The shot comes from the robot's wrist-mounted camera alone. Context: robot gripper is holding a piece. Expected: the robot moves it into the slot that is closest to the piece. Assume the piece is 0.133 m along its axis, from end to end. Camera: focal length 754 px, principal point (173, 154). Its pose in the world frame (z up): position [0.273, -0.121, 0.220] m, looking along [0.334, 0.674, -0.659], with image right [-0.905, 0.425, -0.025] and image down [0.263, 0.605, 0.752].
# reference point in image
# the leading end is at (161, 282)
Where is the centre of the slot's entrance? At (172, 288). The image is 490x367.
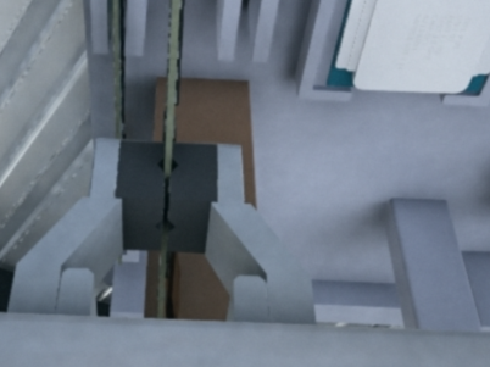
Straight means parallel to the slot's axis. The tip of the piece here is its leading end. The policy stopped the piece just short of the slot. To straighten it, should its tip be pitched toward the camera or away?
Its tip should be pitched away from the camera.

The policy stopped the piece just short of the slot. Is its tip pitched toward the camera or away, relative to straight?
Its tip is pitched toward the camera.

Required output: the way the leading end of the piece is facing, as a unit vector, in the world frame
[0.46, 0.89, 0.03]

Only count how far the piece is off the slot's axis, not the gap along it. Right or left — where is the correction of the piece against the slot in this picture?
Right

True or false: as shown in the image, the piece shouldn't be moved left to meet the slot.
True

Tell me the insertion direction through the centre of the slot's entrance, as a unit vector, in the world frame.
[0.46, 0.89, 0.00]

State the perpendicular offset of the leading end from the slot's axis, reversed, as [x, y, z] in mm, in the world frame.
[-2.8, 1.4, 0.3]

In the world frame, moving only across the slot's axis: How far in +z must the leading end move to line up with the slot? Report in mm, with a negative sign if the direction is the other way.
0.3

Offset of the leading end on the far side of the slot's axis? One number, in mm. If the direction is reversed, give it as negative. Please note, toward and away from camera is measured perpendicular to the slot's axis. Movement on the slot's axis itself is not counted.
0.2
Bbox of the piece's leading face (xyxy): [157, 237, 165, 333]
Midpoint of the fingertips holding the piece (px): (167, 156)
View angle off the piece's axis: 33°
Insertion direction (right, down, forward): [-0.04, 0.66, 0.75]
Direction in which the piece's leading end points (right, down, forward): [-0.04, 0.68, 0.73]
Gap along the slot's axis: 2.3 mm
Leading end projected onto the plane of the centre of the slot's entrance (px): (161, 287)
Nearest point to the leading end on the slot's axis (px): (173, 284)
